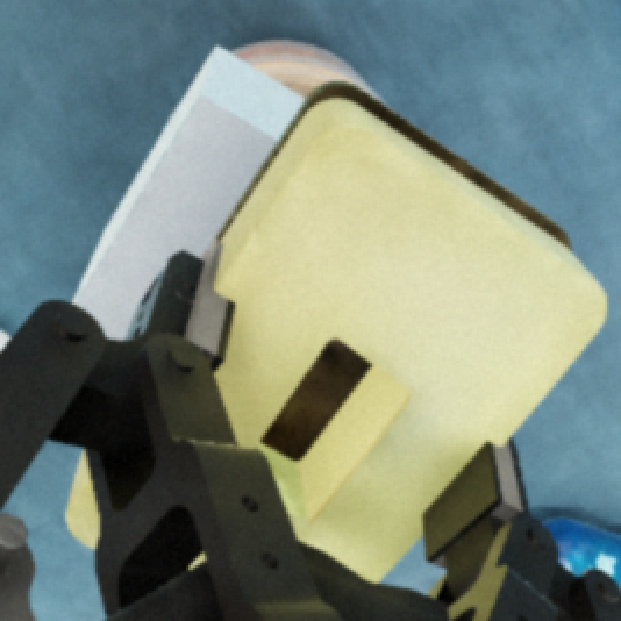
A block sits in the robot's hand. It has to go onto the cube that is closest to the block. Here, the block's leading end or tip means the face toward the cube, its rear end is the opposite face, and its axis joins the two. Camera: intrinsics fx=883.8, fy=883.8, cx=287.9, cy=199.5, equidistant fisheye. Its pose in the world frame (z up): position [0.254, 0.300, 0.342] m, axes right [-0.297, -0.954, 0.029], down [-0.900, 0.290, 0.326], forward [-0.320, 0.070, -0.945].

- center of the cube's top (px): (252, 291)
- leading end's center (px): (317, 350)
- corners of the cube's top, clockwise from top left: (199, 91), (455, 245), (297, 456), (57, 331)
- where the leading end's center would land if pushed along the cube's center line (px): (313, 316)

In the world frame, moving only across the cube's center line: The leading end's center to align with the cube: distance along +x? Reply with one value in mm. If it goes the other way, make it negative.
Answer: 11.0

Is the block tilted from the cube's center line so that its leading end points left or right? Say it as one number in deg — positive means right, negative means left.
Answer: 0

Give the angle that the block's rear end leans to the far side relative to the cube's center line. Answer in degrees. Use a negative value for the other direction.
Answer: 0

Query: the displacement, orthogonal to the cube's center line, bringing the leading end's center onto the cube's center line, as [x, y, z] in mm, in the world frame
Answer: [11.0, 12.0, 0.0]

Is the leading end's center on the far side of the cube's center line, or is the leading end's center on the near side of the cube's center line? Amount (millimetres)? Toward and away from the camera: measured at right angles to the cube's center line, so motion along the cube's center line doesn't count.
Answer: 7.7 mm to the far side

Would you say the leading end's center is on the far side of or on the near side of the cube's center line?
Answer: far side

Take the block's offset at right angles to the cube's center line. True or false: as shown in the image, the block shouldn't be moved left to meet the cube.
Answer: False

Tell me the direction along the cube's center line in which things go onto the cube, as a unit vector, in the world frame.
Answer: [0.00, 0.00, -1.00]

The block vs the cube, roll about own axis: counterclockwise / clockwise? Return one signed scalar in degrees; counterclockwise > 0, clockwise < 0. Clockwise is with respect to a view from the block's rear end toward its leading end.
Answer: -1
